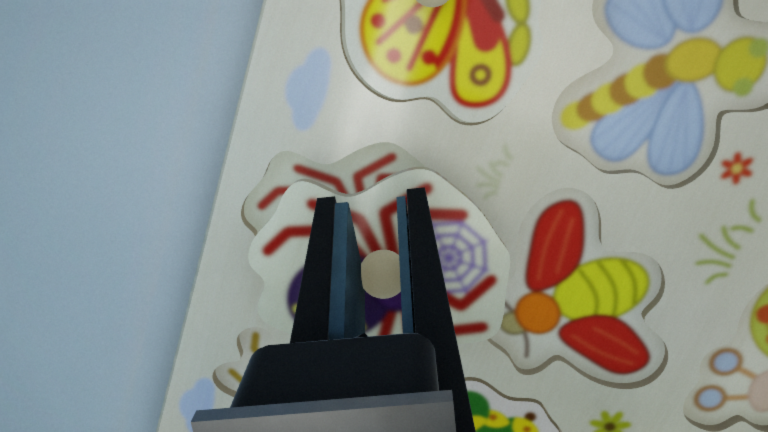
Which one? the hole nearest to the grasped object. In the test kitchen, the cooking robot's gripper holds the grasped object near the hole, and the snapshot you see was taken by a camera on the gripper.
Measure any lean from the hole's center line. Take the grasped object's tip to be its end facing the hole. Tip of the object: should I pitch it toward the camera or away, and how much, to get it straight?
Toward, 6°
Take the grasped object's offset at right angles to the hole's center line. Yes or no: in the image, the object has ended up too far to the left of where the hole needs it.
No
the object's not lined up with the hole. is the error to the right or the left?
to the right
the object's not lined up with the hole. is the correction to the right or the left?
to the left
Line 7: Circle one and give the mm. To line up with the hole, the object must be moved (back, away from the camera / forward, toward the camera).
Back, away from the camera, 3.8 mm
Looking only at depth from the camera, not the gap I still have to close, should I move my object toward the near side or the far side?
Toward the far side.
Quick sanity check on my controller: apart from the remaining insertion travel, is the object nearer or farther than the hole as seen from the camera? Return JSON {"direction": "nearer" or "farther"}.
{"direction": "nearer"}
